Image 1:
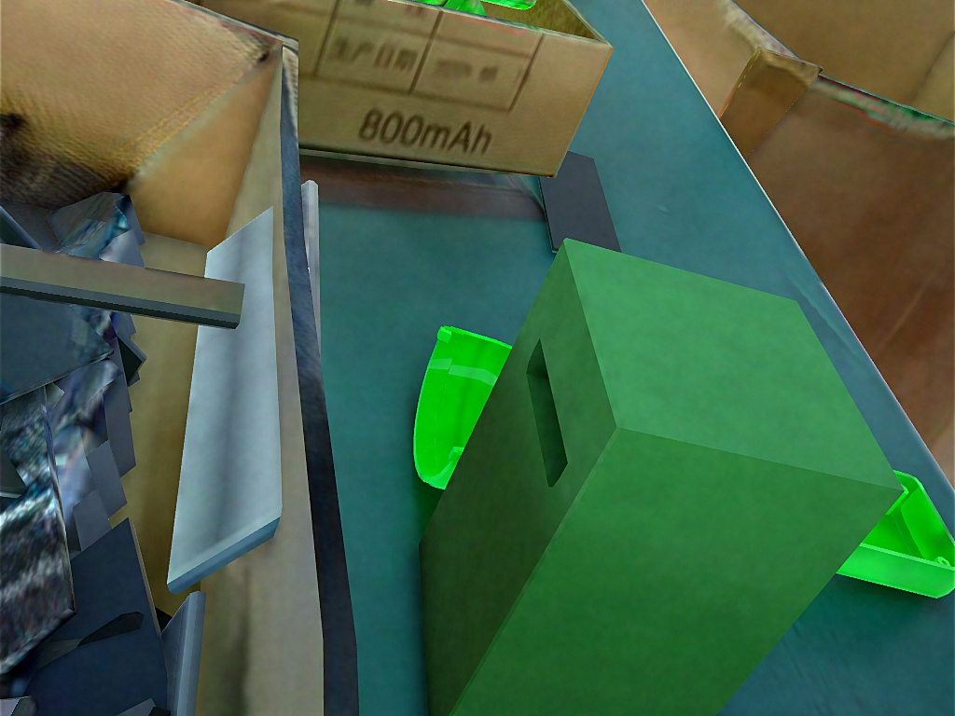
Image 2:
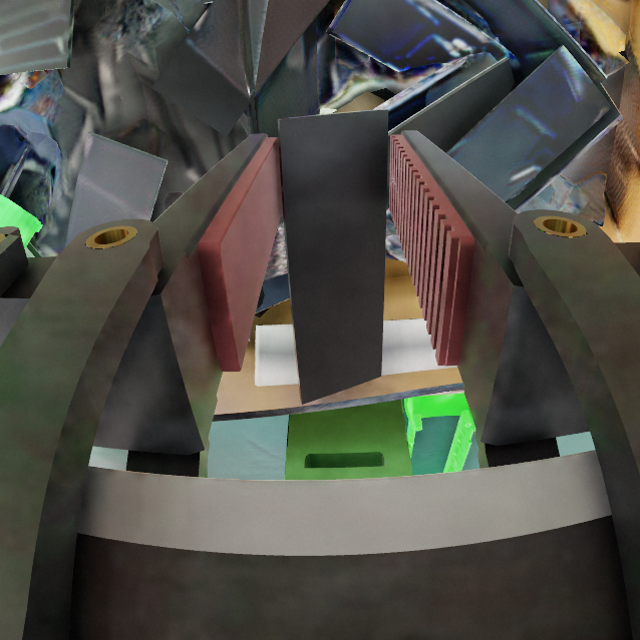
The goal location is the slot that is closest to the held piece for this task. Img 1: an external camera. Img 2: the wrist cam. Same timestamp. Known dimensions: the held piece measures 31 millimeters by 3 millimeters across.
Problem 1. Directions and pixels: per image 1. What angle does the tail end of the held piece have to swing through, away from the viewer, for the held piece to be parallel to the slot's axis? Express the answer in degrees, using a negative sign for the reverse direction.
-3
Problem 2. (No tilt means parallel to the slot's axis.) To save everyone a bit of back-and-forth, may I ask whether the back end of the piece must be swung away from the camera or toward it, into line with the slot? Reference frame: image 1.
Toward
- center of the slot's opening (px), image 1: [544, 411]
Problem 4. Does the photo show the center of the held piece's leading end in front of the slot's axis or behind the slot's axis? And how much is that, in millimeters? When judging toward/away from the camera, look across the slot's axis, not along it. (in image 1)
in front, 5 mm
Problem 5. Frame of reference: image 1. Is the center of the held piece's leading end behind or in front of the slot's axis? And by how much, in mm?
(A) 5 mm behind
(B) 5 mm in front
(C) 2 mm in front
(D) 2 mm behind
B
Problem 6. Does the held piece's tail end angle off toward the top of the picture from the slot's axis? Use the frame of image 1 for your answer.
no
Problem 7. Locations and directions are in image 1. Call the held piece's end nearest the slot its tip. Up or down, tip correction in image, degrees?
Down 4°
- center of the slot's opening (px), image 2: [344, 460]
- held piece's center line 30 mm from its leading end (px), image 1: [54, 276]
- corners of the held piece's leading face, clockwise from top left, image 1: [245, 283], [240, 314], [237, 332], [242, 299]
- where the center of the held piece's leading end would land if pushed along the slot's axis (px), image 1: [561, 380]
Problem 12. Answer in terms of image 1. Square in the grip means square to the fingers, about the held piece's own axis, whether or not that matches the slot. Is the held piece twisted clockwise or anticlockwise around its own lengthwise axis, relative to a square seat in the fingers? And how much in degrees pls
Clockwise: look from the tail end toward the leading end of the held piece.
anticlockwise, 25 degrees
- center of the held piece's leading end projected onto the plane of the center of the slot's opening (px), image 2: [344, 474]
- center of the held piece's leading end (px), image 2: [341, 387]
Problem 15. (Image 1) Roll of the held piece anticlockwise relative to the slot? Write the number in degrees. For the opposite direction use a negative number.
26
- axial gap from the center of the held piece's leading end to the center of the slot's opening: 59 mm
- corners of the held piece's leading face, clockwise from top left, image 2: [298, 399], [377, 371], [381, 376], [301, 404]
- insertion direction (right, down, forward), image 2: [0.00, 0.85, 0.52]
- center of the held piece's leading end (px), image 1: [241, 306]
